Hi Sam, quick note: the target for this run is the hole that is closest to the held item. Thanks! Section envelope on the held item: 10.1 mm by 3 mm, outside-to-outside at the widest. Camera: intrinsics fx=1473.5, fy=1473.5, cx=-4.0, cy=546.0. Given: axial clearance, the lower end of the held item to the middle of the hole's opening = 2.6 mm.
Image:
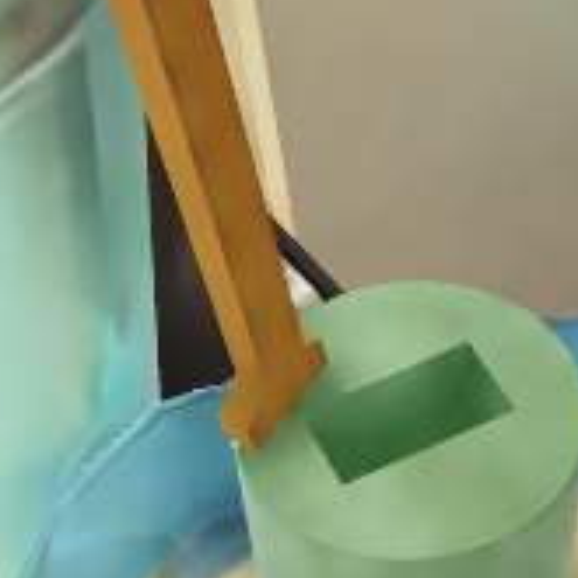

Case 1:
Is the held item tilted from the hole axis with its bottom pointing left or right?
Right

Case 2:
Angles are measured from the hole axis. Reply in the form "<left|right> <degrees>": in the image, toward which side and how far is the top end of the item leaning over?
left 6

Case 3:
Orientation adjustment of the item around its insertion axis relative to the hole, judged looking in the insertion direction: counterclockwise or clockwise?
clockwise

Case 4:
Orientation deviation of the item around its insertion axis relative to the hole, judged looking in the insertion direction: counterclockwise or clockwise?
counterclockwise

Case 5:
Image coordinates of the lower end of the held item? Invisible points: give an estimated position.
(277, 400)

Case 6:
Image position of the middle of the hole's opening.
(406, 412)

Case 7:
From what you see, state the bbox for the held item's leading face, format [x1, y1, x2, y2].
[226, 349, 329, 454]

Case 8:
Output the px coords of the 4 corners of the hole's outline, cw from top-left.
(298, 415), (467, 341), (518, 408), (342, 485)

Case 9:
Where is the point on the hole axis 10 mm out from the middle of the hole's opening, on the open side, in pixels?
(404, 332)

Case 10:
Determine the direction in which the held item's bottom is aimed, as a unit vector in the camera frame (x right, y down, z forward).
[0.34, 0.50, 0.80]

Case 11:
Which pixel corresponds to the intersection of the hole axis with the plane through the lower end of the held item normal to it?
(405, 392)

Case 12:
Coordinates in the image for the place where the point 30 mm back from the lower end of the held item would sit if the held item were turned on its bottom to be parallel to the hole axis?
(238, 117)

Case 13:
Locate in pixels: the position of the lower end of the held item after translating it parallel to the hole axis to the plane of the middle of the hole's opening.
(280, 419)
